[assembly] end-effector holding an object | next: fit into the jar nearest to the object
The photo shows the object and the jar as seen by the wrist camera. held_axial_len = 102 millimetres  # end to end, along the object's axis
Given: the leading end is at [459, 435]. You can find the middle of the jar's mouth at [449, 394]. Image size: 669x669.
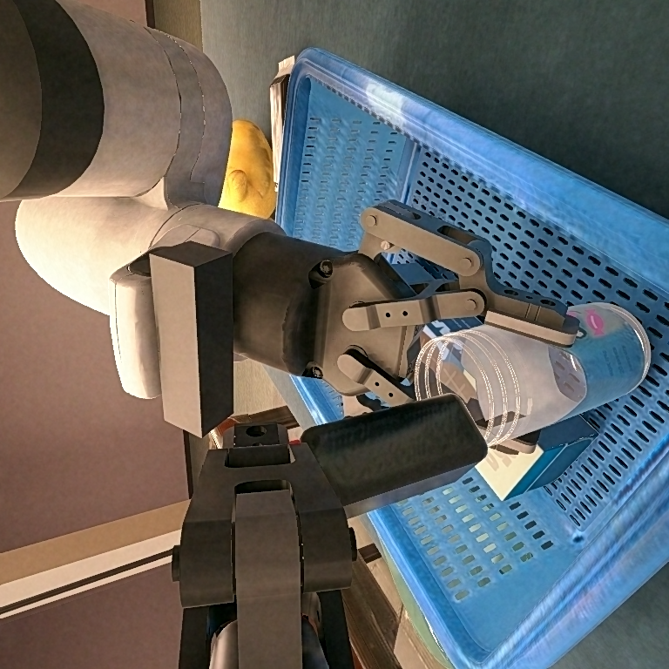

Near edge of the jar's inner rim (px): [484, 382]
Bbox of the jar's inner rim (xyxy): [416, 340, 488, 449]
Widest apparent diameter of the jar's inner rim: 112 px
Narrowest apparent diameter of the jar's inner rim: 67 px
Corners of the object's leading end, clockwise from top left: [460, 391], [493, 449], [458, 478], [430, 424]
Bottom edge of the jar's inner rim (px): [466, 449]
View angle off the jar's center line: 54°
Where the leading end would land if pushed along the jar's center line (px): [463, 434]
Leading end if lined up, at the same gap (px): [444, 395]
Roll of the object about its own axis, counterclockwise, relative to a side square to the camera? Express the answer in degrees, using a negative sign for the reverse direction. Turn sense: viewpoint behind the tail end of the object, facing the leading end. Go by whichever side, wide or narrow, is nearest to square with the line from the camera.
16
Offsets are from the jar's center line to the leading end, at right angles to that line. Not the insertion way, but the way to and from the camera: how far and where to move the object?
1 mm farther from the camera
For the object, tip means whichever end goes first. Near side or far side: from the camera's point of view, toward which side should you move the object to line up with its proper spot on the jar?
Far side
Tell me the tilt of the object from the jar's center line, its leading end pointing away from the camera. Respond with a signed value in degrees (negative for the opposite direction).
0
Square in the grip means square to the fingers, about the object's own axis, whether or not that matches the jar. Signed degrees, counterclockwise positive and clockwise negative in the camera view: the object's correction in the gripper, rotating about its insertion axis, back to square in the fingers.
32°
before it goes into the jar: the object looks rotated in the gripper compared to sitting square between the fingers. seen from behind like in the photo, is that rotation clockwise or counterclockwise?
clockwise
